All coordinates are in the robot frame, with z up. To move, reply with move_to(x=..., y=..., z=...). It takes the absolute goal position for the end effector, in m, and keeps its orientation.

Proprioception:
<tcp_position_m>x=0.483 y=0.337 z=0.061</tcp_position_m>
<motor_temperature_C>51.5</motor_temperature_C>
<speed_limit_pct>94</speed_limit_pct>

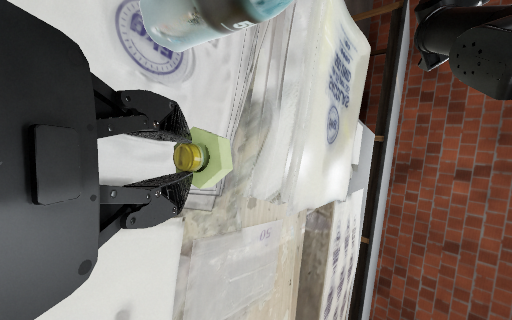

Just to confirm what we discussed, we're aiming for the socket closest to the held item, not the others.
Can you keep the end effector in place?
move_to(x=0.483, y=0.337, z=0.061)
